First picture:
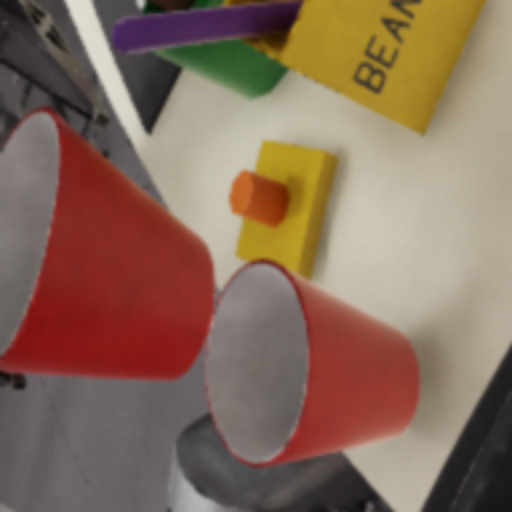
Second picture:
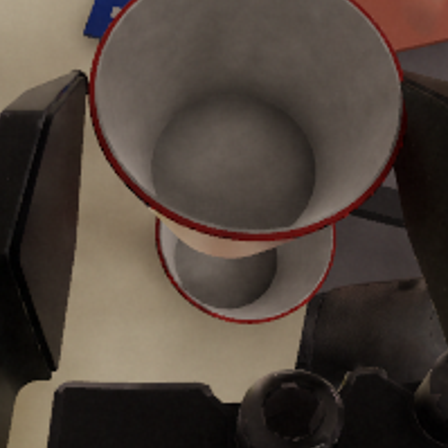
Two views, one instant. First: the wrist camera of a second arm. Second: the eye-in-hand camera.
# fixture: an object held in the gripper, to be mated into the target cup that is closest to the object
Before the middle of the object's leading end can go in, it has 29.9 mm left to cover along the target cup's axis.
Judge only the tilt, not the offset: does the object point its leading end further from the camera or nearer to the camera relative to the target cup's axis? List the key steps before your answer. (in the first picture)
If it were straight, the object would be seen about 61° from end-on
It's seen about 58° from end-on
Its tail end leans 61 - 58 = 3° nearer to the camera, so its leading end points further from the camera
=> further

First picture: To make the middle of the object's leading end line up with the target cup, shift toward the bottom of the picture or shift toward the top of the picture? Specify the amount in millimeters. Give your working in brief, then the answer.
Leading end at x=176, y=305, target cup at x=253, y=362
Gap along the axis ≈ 29.9 mm
Pushed straight in, it lands at x=268, y=326
Its miss has a component of 37.7 px toward the top of the picture
Scale that way ≈ 3.9 px/mm
Offset = 37.7 / 3.9 = 9.7 mm
=> 9.7 mm down

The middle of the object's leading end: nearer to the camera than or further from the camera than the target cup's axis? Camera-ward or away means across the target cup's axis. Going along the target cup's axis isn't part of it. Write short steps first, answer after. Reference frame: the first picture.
The first picture: leading end at x=176, y=305, target cup at x=253, y=362
The second picture: leading end at x=229, y=187, target cup at x=248, y=231
Let g be the gap along the axis, d the offset away from the first picture's camera, and s the offset downward in the first picture
s ≈ -9.7 mm
In the first picture it looks 21.3 mm out along the axis: 0.83 g + 0.56 d + 0.01 s = 21.3
In the second picture it looks -10.3 mm across the axis (right is positive): 0.82 d + 0.57 s = -10.3
Solving: g = 29.7 mm, d = -5.8 mm
=> nearer
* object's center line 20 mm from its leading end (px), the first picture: x=111, y=280
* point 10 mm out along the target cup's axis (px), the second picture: x=256, y=222
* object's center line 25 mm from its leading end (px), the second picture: x=239, y=144
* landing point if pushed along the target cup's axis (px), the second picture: x=211, y=220
